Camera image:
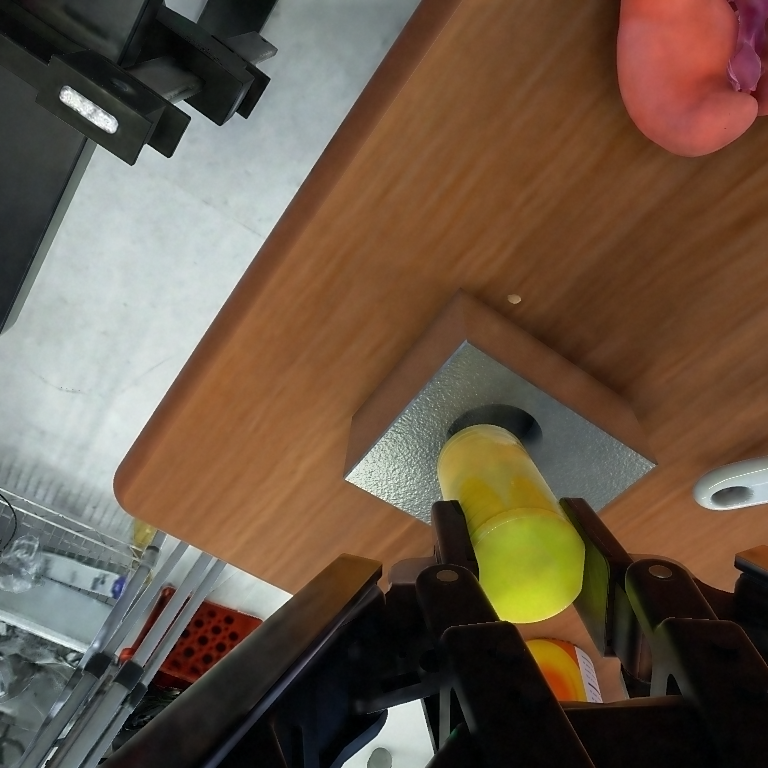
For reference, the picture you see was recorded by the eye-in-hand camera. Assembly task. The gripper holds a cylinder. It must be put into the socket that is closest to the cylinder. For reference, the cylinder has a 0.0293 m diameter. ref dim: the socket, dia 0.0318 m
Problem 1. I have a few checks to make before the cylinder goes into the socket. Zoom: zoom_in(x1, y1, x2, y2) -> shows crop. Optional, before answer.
zoom_in(270, 310, 660, 700)
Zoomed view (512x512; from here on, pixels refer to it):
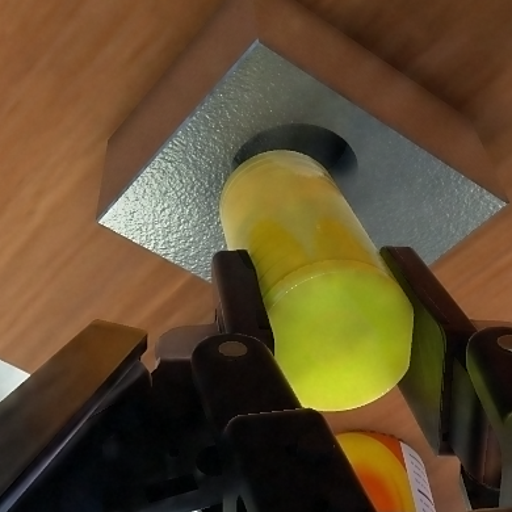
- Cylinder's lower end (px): [278, 204]
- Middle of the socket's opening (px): [293, 175]
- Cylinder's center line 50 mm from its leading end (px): [324, 313]
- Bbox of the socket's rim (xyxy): [229, 123, 358, 223]
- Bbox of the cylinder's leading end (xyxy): [218, 149, 336, 258]
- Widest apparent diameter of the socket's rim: 129 px
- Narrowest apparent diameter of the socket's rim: 99 px
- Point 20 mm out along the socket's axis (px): [301, 230]
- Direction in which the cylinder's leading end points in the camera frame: [-0.03, -0.28, 0.96]
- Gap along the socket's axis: 5 mm
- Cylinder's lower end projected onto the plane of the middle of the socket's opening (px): [276, 190]
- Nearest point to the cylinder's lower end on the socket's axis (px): [295, 189]
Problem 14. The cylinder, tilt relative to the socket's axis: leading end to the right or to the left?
Left
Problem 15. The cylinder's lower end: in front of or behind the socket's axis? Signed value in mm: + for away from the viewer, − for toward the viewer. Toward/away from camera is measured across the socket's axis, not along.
4
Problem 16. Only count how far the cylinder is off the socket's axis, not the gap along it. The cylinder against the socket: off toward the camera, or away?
away
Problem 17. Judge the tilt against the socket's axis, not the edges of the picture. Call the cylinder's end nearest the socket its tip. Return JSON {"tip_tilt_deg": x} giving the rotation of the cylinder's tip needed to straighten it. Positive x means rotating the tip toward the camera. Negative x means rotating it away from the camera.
{"tip_tilt_deg": 16}
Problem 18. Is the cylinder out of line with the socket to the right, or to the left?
left
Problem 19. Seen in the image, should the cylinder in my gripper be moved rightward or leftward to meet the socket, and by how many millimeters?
Rightward, 5 mm
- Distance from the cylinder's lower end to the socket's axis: 6 mm
